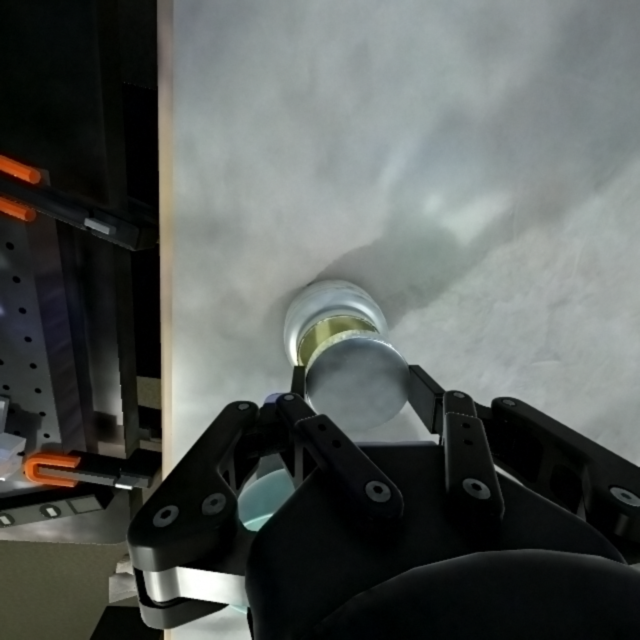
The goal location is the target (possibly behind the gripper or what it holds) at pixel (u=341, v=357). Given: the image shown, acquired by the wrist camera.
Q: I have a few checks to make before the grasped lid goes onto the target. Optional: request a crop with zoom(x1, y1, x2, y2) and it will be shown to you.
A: zoom(270, 270, 460, 460)
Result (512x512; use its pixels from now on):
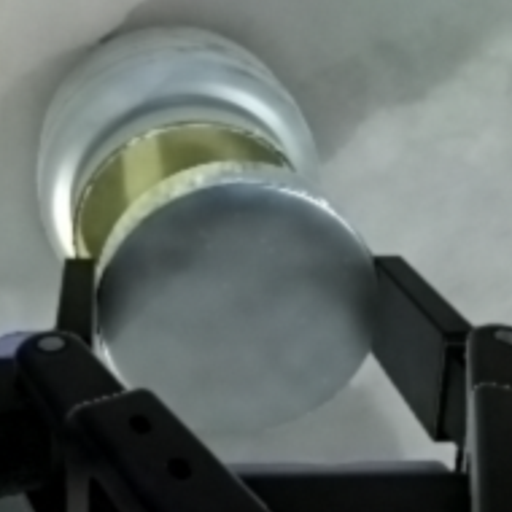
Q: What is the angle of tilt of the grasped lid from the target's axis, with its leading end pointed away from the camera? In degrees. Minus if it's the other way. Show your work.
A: Leading end at (231, 286)
10 mm back along its center line: (237, 309)
If it were straight, that would be at (239, 311)
The difference has a component of 2.1 px closer to the camera
At about 3.77 px/mm, that's 2.1 / 3.77 = 0.6 mm
Its back end leans asin(0.6 / 10) = 3° that way, so its leading end points farther from the camera
So: +3
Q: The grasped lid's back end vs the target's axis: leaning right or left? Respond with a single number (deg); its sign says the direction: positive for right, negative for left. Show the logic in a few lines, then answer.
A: Leading end at (231, 286)
10 mm back along its center line: (237, 309)
If it were straight, that would be at (239, 311)
The difference has a component of 1.3 px left
At about 4.48 px/mm, that's 1.3 / 4.48 = 0.3 mm
Its back end leans asin(0.3 / 10) = 2° that way, so its leading end points right
So: -2
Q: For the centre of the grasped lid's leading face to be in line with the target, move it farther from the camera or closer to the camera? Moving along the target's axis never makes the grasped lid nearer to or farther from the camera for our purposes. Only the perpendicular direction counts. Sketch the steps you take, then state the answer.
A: Leading end at (231, 286), target at (192, 235)
Gap along the axis ≈ 9.7 mm
Pushed straight on, it lands at (223, 266)
Its miss has a component of 38.7 px farther from the camera
Scale that way ≈ 3.54 px/mm
Offset = 38.7 / 3.54 = 10.9 mm
So: closer
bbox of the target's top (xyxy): [71, 120, 310, 336]
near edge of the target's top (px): (157, 127)
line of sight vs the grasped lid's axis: 30°
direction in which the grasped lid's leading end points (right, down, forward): [-0.02, -0.30, 0.95]
